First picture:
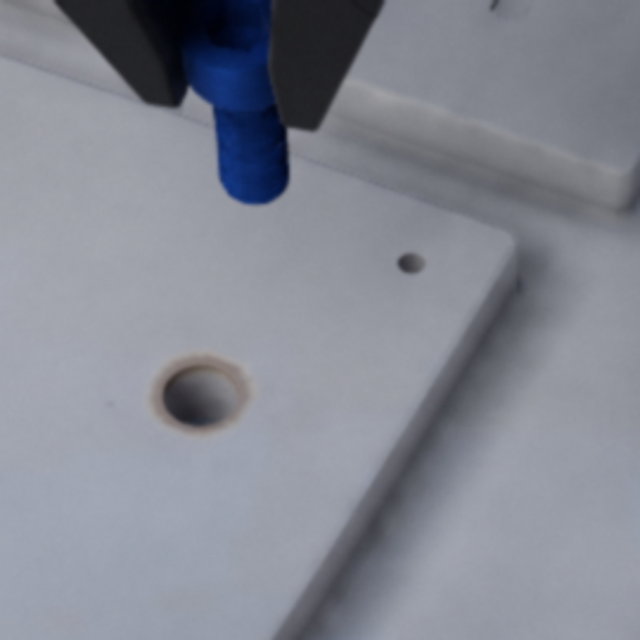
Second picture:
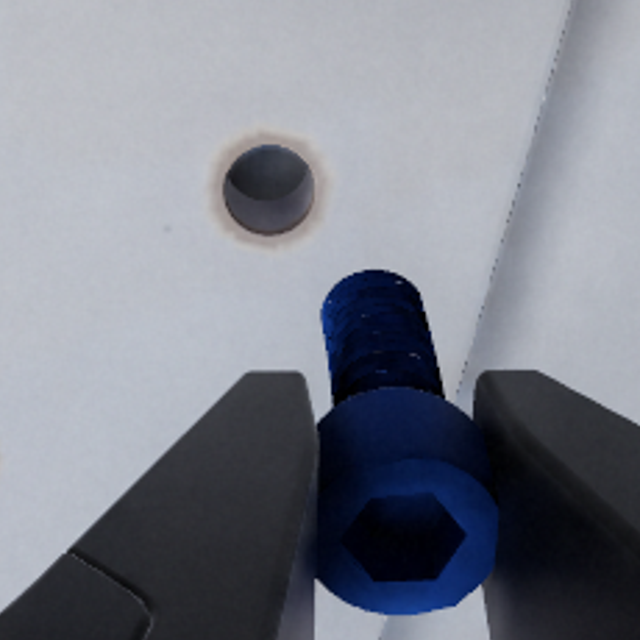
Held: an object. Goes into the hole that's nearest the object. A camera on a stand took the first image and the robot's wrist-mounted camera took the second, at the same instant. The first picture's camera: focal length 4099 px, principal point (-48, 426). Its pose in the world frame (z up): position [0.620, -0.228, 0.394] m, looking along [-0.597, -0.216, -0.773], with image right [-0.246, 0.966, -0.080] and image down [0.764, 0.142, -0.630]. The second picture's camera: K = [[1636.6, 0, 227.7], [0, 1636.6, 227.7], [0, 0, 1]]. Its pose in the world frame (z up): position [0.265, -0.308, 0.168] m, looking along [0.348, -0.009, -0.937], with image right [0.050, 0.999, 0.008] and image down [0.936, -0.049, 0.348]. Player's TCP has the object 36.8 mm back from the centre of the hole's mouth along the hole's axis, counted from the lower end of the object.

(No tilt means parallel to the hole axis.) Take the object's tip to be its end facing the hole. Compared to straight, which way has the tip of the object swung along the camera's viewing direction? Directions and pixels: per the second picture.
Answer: Toward the camera

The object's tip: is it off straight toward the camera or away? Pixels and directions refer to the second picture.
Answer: Toward, by 6°.

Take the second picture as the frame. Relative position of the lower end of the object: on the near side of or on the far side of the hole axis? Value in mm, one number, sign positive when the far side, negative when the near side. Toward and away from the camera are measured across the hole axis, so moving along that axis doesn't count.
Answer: -1.8

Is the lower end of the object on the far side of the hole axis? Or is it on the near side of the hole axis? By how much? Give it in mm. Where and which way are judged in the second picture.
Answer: near side, 1.8 mm

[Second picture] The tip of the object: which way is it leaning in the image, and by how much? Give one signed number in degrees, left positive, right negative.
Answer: -2°
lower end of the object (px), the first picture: (254, 177)
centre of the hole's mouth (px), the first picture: (200, 394)
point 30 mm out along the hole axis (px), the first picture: (191, 226)
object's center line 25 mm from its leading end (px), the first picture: (238, 39)
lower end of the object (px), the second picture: (372, 310)
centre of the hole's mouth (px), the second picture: (268, 190)
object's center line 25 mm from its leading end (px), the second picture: (400, 507)
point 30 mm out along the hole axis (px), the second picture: (280, 311)
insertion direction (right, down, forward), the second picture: [-0.01, -0.35, 0.94]
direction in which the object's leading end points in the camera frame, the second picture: [0.01, -0.45, 0.89]
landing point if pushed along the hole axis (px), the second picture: (338, 162)
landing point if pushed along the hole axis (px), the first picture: (261, 385)

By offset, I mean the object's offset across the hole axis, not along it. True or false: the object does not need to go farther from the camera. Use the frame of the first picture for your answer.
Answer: True

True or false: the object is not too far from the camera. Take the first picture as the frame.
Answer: False
